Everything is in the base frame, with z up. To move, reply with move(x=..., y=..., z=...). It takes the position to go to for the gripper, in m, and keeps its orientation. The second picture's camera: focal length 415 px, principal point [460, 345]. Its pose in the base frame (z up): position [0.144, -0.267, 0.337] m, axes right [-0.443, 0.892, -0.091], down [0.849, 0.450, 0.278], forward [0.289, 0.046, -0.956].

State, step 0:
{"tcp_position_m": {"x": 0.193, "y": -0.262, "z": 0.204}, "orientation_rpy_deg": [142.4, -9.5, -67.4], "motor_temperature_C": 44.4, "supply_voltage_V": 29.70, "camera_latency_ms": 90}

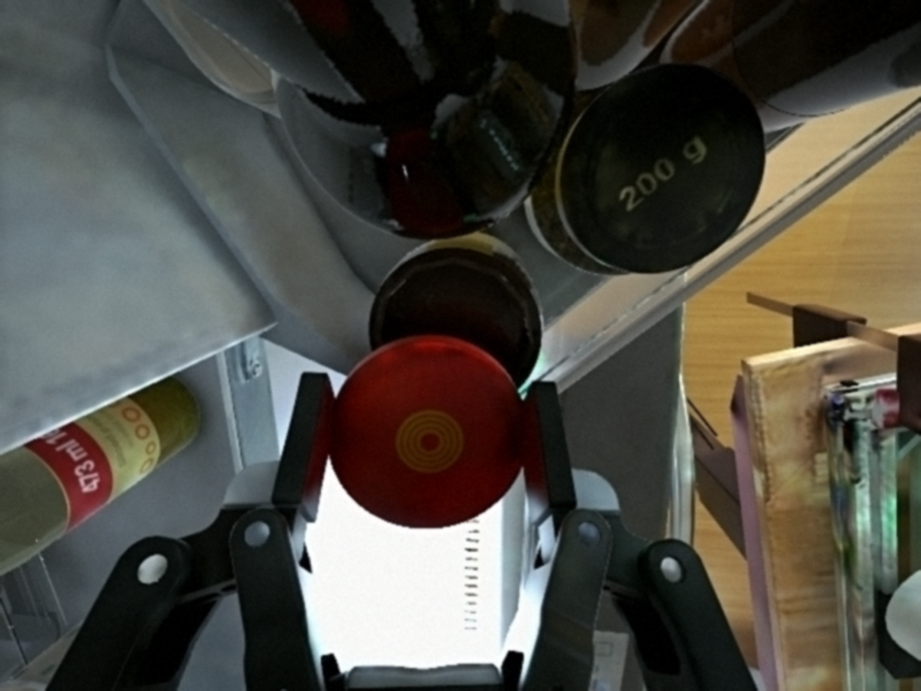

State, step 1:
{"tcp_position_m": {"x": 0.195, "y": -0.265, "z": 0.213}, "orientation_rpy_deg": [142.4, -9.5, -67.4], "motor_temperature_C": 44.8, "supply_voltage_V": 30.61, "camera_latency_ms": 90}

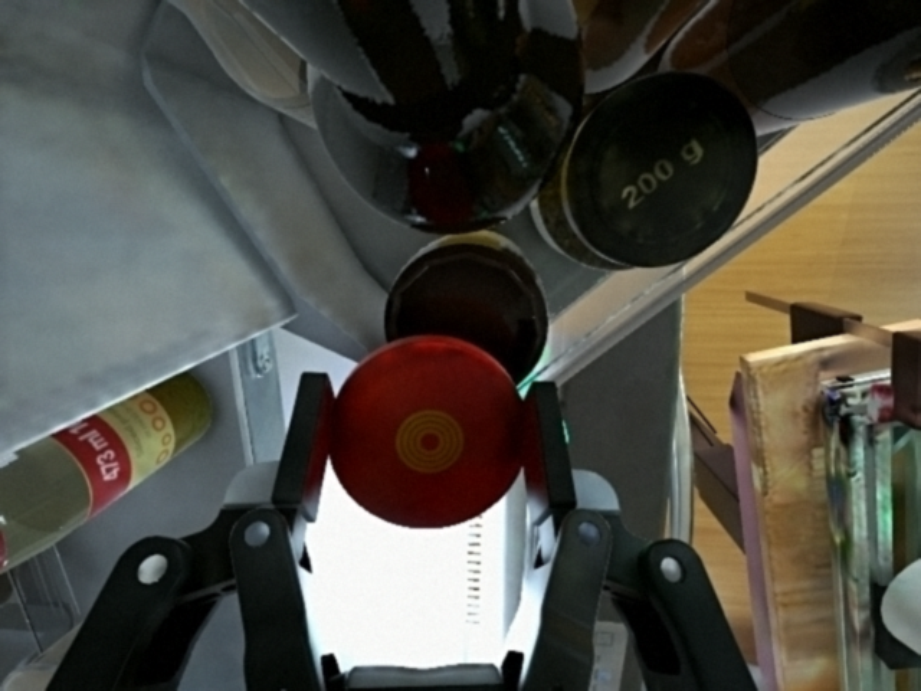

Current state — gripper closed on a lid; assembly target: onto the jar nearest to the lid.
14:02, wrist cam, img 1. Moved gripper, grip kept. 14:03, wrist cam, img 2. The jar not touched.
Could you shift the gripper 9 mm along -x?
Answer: move(x=0.186, y=-0.265, z=0.213)
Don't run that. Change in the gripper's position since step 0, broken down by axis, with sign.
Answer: {"x": 0.002, "y": -0.003, "z": 0.009}
